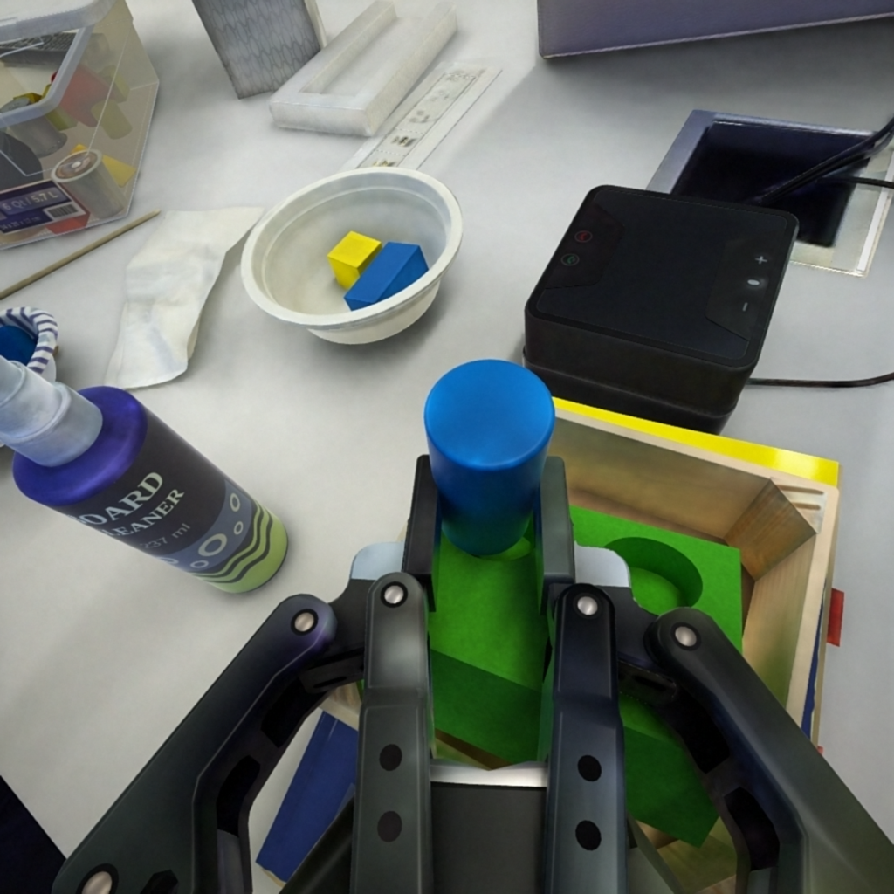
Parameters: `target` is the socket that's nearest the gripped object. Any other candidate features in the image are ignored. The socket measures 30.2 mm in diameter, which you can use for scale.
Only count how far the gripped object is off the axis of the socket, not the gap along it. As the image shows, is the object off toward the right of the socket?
No
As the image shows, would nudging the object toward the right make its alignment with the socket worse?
No
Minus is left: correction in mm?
4.1 mm
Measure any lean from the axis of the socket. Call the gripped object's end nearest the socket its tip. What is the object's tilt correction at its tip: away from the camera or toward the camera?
The tip needs 28° toward the camera.
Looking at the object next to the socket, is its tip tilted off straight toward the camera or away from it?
Its tip is tilted off away from the camera.
